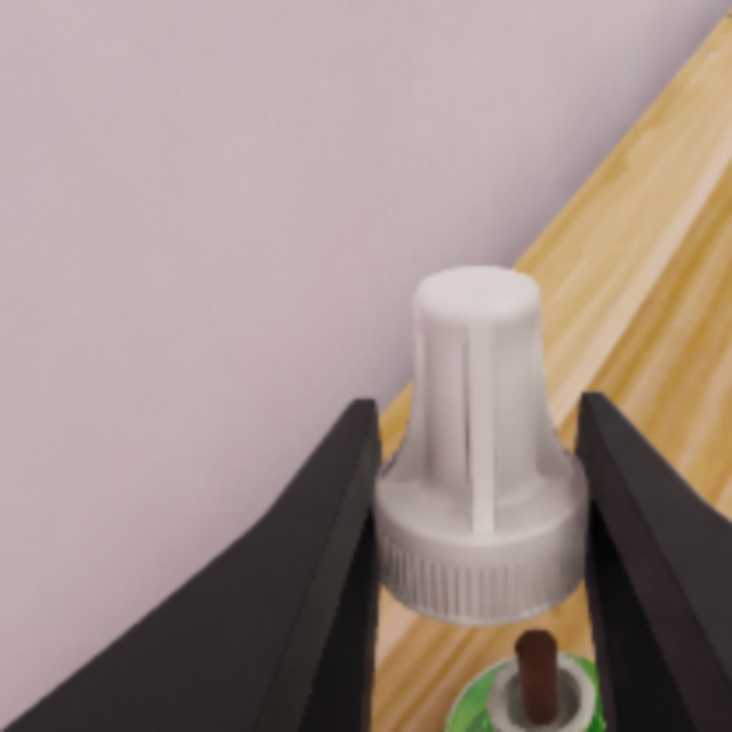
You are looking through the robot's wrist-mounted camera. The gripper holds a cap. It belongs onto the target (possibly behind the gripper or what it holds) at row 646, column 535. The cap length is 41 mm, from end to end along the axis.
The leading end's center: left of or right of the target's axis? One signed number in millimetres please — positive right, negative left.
-6
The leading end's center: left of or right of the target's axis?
left
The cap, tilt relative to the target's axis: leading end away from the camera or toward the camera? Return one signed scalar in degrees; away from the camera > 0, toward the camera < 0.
-20
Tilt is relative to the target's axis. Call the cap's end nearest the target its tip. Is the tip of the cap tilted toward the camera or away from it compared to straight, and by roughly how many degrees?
Toward the camera, 20°
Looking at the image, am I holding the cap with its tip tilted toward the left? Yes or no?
Yes
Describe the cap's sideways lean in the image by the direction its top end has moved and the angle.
Right, 6°
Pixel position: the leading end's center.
(482, 557)
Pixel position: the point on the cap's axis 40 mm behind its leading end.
(477, 292)
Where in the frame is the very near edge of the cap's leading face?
(494, 627)
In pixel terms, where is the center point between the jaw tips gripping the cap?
(478, 428)
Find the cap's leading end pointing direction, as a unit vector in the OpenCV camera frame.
[0.03, 0.97, 0.22]
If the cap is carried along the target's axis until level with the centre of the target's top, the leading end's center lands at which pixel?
(499, 647)
